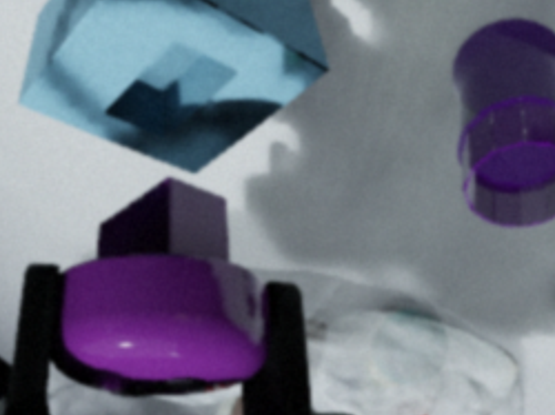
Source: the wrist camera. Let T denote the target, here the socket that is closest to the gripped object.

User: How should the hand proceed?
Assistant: Shift the gripped object 2.1 mm to the right and 10.3 mm nearer to the camera. Then slide it straight in.
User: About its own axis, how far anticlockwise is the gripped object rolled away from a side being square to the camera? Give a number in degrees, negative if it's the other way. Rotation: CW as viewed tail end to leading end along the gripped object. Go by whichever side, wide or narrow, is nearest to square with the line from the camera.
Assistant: -36
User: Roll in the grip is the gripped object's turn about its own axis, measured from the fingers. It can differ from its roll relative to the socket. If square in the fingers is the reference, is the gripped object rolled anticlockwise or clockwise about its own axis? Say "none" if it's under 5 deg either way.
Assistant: clockwise
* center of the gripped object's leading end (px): (159, 211)
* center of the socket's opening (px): (168, 93)
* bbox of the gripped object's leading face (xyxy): [97, 173, 227, 241]
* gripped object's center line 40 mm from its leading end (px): (157, 386)
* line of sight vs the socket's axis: 49 deg
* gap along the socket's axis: 26.4 mm
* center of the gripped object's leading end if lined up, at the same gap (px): (169, 187)
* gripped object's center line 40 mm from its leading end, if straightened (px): (158, 386)
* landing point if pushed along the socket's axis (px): (160, 120)
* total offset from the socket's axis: 10.5 mm
